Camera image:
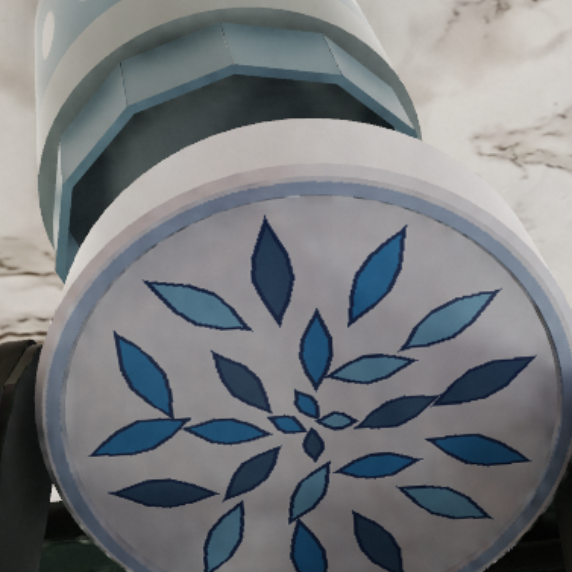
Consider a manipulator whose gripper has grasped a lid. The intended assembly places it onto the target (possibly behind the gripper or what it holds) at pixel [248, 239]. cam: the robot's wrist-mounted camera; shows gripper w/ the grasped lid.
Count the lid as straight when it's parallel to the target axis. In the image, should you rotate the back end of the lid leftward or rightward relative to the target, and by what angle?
Rightward, 6°

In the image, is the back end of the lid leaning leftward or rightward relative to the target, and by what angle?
Leftward, 6°

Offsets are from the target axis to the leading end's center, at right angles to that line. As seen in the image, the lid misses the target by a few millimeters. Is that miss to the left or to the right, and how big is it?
To the right, 3.1 mm

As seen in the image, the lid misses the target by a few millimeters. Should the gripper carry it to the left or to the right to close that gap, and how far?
To the left, 3.1 mm

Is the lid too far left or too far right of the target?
right

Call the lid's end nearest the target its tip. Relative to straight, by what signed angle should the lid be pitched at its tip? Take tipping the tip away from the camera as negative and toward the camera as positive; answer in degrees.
+15°

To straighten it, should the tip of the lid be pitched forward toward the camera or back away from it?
The tip should be pitched forward toward the camera.
